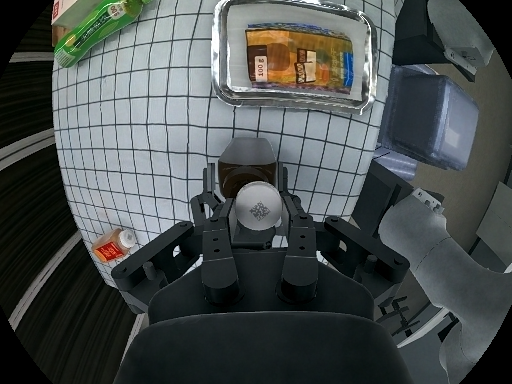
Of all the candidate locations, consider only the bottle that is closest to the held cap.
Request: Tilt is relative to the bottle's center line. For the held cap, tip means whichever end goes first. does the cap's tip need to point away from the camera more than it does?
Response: no

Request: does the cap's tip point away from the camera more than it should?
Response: yes

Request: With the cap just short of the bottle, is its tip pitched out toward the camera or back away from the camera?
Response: Back away from the camera

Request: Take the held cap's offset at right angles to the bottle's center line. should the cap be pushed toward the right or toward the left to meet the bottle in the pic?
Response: toward the left

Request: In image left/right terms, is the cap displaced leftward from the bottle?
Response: No
